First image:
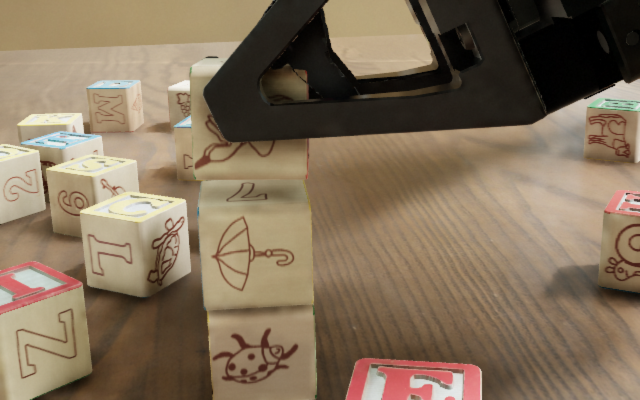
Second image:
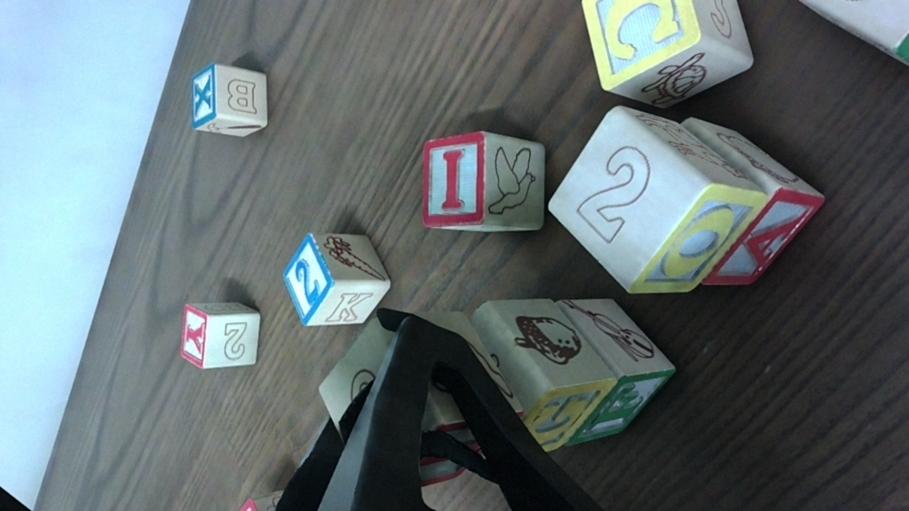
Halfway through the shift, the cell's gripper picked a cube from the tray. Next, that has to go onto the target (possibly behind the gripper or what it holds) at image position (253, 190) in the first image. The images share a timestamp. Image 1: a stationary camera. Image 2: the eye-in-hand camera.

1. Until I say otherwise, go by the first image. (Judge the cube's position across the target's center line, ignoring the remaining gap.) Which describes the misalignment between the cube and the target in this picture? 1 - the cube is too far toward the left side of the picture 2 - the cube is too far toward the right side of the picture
2

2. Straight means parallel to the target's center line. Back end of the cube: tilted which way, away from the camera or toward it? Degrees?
Away from the camera, 4°

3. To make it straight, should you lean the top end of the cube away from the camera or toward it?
toward

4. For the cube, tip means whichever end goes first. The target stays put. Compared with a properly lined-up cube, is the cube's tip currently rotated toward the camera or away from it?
The tip is rotated 4° toward the camera.

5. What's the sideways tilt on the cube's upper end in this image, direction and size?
Right, 2°

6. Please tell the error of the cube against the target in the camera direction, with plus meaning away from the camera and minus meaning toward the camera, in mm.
-2.5 mm

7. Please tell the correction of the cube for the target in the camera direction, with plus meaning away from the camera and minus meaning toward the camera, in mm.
+2.5 mm
